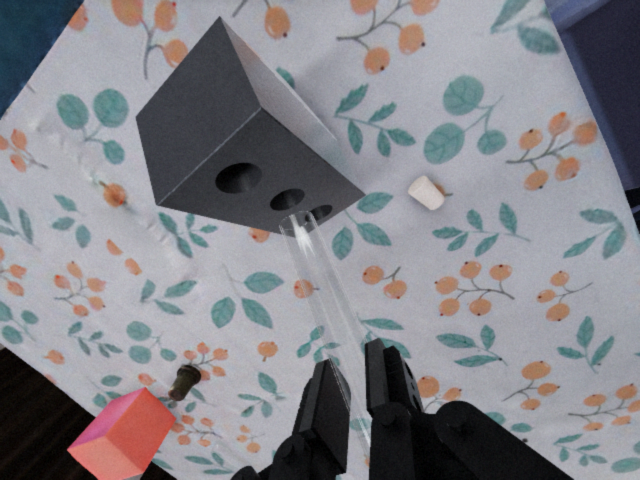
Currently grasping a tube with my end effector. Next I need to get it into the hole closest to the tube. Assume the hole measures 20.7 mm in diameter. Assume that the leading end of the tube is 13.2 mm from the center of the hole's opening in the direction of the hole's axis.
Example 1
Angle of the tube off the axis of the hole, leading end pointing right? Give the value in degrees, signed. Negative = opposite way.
+1

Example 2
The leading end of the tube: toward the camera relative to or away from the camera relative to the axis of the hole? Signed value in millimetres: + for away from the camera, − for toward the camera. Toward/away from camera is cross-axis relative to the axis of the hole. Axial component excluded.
+1
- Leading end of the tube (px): [296, 220]
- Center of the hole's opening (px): [287, 200]
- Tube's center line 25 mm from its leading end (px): [312, 261]
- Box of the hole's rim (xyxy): [269, 188, 304, 210]
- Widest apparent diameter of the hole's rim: 37 px
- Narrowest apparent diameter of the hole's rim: 18 px
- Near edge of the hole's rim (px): [283, 191]
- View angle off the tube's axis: 65 degrees
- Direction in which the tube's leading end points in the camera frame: [-0.37, -0.87, 0.33]
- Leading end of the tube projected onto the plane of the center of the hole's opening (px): [287, 201]
